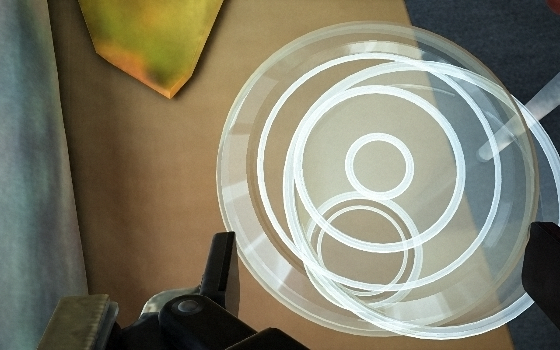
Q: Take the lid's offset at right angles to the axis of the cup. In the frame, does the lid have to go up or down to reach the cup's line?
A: It has to go down in the frame.
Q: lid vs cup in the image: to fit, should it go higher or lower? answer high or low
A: low
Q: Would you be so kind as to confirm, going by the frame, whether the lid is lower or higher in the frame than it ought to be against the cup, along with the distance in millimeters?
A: Higher, 2.8 mm
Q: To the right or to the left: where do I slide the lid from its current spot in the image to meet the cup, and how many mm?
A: To the right, 18.7 mm
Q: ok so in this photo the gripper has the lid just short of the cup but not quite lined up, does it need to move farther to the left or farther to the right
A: farther to the right
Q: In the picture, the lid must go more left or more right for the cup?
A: More right
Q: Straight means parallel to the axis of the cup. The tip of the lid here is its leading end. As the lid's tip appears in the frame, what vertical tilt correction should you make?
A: Tip tilted down
